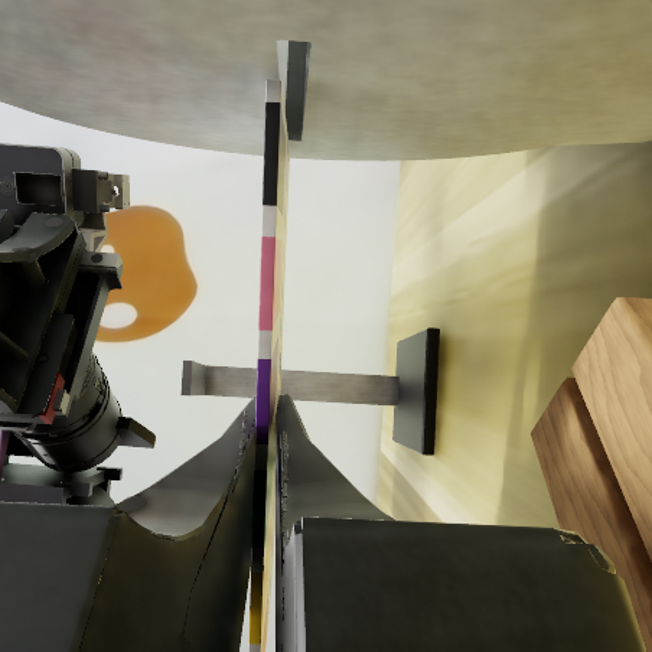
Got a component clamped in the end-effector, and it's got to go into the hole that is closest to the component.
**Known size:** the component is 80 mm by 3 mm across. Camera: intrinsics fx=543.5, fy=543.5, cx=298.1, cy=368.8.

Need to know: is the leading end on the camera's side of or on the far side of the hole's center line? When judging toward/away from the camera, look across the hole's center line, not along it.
far side
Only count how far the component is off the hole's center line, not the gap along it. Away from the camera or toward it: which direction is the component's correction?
Toward the camera.
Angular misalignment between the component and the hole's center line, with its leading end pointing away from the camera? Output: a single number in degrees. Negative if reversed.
0.5
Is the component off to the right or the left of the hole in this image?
The left
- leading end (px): (281, 126)
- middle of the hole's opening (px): (293, 106)
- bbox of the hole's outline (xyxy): [276, 39, 311, 141]
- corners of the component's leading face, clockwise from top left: (265, 79), (281, 80), (290, 153), (281, 153)
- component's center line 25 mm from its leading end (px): (277, 225)
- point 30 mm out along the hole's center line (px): (286, 240)
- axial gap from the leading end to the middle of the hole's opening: 0.0010 m
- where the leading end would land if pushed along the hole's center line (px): (281, 122)
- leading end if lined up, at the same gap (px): (292, 111)
